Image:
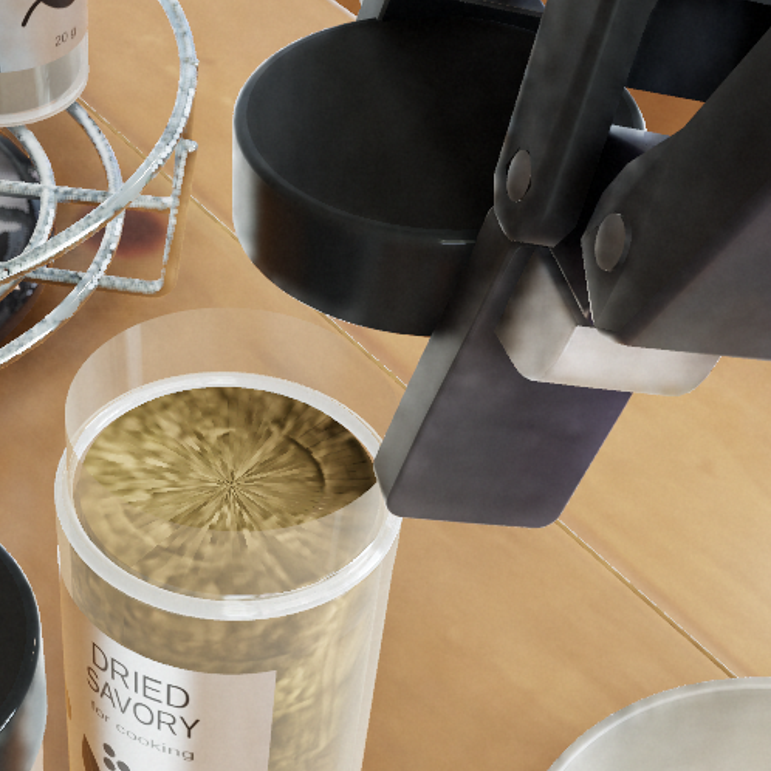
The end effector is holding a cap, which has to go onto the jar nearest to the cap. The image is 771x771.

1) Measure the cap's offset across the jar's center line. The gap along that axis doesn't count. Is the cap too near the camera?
No
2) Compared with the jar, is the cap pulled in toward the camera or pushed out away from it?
Pushed out
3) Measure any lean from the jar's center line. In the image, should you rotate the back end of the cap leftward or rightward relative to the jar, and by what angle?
Rightward, 3°
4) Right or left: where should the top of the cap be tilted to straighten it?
right
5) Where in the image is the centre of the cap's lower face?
(430, 213)
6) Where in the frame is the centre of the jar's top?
(230, 477)
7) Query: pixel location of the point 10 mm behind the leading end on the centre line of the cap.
(437, 136)
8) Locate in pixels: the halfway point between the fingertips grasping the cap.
(407, 371)
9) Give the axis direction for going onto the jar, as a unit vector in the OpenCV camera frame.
[-0.06, 0.68, 0.73]
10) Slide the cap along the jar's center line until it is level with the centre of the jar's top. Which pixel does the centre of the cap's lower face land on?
(397, 433)
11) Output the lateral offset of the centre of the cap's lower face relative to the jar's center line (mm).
23.2
